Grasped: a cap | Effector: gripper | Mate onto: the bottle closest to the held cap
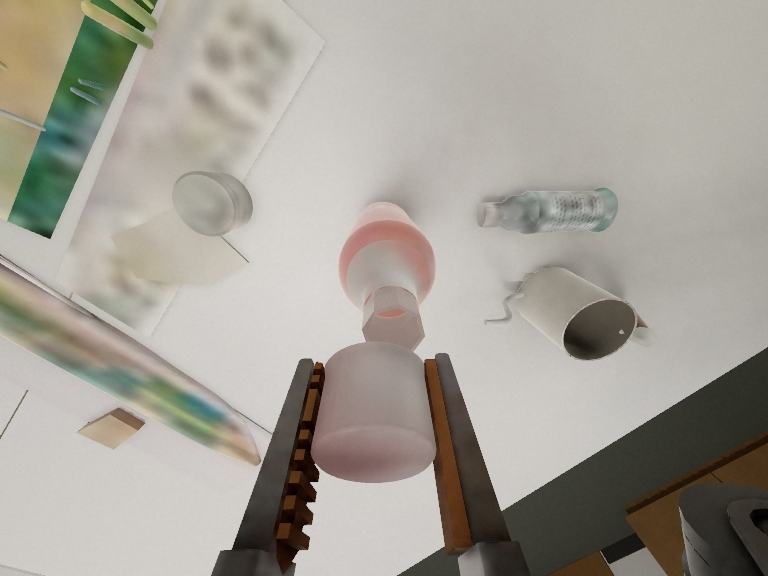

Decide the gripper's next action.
Swing the cap's tail end 12° toward the viewer, pivoting on its leading end. Move the cap 7.1 mm to the right and 1.4 mm toward the viewer. Then slide it straight on.
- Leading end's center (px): (375, 377)
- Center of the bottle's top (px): (393, 332)
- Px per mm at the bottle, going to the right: 2.6
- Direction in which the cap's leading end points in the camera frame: [-0.01, -0.57, 0.82]
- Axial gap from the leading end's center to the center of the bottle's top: 22.2 mm
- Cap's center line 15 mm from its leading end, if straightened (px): (375, 419)
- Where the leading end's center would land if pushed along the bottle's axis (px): (375, 337)
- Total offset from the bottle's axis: 7.2 mm
